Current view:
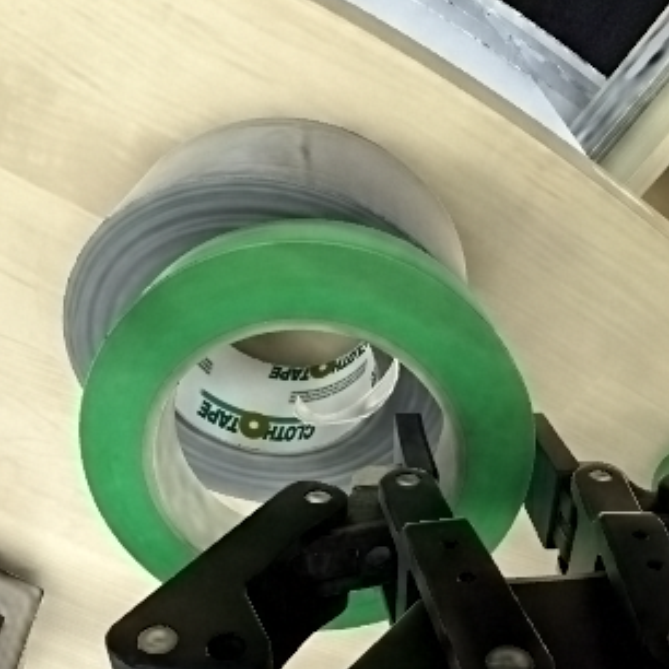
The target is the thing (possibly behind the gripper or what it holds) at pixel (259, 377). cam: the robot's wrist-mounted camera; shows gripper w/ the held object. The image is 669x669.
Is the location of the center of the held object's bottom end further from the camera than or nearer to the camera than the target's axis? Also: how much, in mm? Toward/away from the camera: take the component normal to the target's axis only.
nearer, 10.9 mm

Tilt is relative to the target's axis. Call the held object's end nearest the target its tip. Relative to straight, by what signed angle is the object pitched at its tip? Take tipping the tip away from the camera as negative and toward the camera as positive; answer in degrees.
-17.8°
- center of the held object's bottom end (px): x=304, y=425
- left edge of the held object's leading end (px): x=106, y=375
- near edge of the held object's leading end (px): x=358, y=222
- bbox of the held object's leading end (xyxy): [108, 220, 512, 576]
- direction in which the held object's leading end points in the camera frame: [-0.04, -0.37, 0.93]
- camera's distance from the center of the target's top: 20.0 cm
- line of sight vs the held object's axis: 29.6°
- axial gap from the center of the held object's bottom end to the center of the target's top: 26.1 mm
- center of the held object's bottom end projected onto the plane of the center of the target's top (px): x=315, y=365
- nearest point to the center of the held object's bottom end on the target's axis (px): x=243, y=437
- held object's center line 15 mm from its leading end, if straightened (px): x=297, y=466
